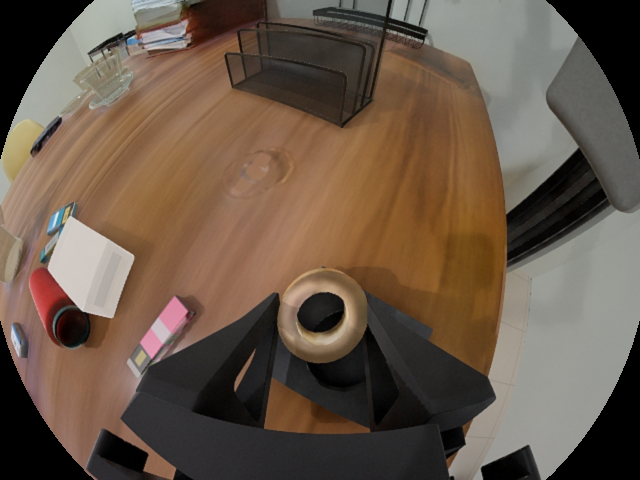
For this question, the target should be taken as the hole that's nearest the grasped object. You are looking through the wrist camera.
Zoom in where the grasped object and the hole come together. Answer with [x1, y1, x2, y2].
[240, 190, 480, 430]
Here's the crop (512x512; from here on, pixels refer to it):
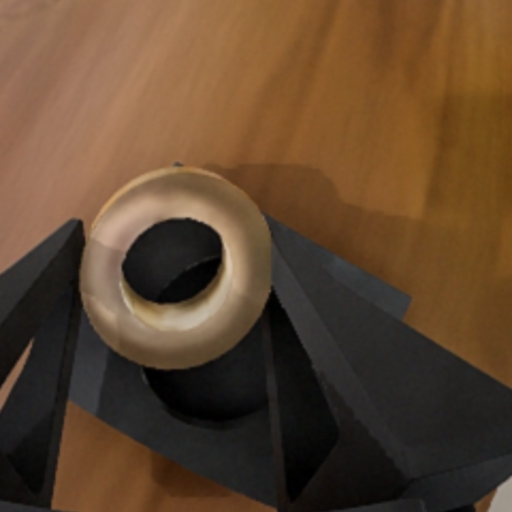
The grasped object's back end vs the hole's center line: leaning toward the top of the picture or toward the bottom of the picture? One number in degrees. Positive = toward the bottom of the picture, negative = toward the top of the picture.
20
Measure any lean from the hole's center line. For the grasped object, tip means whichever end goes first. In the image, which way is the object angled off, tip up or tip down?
Tip up
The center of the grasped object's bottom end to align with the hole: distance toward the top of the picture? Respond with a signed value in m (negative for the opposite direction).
-0.023
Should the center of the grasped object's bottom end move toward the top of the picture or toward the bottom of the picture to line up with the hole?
Down
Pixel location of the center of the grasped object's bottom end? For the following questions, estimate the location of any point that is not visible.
(170, 256)
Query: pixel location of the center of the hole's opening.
(231, 341)
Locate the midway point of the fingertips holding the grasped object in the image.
(173, 241)
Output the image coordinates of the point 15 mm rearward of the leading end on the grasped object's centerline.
(169, 272)
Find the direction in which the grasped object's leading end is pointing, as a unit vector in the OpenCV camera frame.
[0.03, 0.07, 1.00]
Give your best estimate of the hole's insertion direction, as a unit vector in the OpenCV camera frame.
[-0.04, 0.40, 0.92]
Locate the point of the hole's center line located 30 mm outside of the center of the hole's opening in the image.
(253, 351)
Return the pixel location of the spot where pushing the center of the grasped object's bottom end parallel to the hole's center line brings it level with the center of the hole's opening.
(169, 260)
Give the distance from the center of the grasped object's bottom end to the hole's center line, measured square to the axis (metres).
0.028 m
